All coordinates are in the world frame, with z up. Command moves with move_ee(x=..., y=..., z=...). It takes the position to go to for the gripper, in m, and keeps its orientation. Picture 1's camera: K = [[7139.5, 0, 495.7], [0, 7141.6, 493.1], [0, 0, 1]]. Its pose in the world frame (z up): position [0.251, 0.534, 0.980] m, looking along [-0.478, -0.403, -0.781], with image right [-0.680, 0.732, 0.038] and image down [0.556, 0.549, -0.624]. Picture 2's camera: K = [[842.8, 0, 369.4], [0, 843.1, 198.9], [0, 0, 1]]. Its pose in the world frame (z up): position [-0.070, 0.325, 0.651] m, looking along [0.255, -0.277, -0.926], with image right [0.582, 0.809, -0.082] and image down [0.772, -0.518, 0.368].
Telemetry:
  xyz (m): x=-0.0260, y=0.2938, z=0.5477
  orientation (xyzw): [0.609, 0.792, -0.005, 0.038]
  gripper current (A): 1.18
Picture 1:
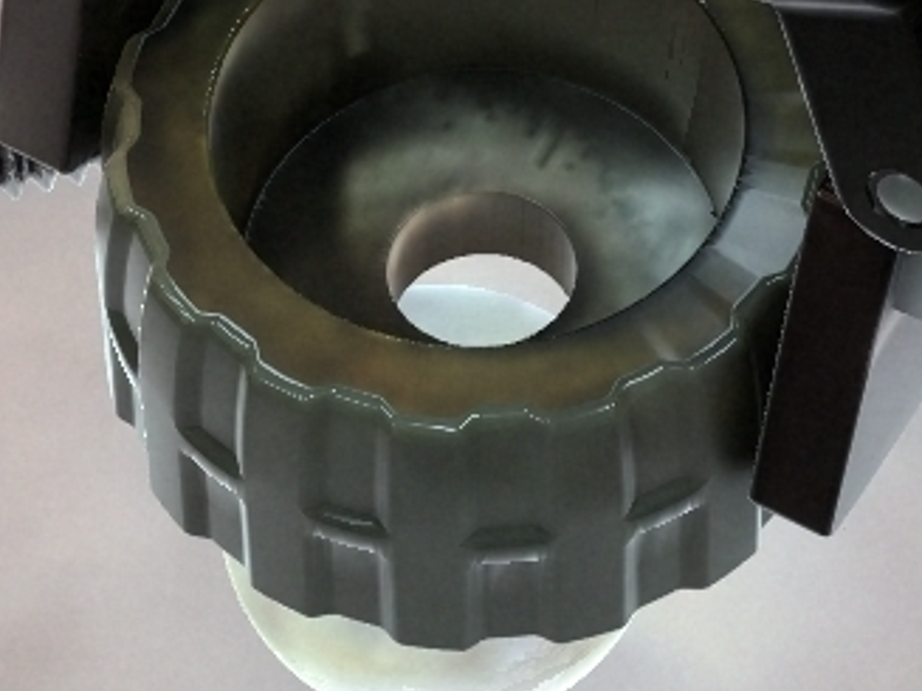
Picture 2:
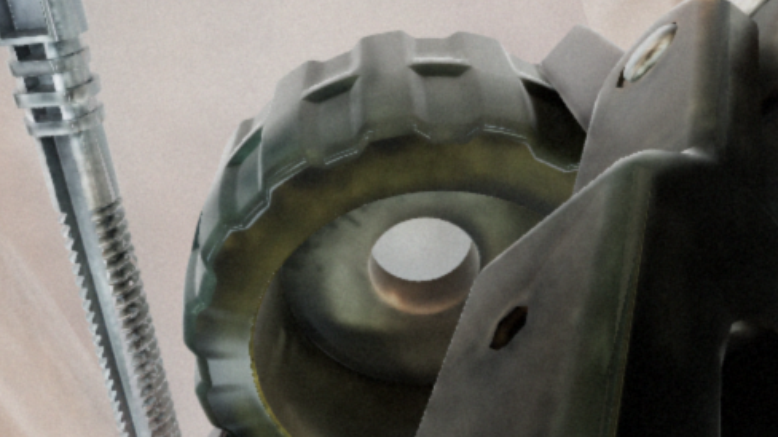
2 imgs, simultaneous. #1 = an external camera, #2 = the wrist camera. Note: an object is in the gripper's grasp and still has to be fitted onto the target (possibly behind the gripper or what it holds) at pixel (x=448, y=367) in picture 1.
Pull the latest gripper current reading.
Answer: 1.18 A
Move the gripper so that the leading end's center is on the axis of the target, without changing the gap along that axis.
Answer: move_ee(x=-0.0238, y=0.2922, z=0.5477)
